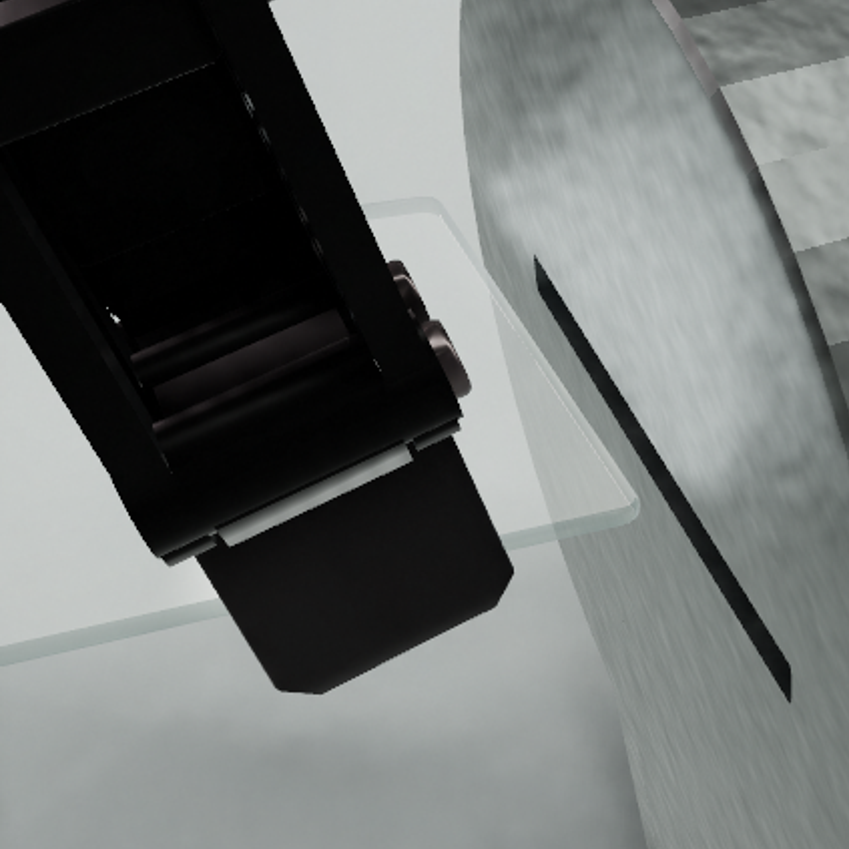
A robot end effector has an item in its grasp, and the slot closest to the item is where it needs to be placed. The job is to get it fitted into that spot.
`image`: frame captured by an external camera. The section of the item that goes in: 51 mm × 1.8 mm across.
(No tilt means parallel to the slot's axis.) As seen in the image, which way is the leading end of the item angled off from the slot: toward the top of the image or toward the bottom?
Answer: bottom
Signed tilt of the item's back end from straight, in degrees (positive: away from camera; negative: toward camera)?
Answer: -5°
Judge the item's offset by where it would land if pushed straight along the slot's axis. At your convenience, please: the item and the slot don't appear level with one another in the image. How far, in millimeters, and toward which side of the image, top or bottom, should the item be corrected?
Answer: Toward the bottom, 12 mm
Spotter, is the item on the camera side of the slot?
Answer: No
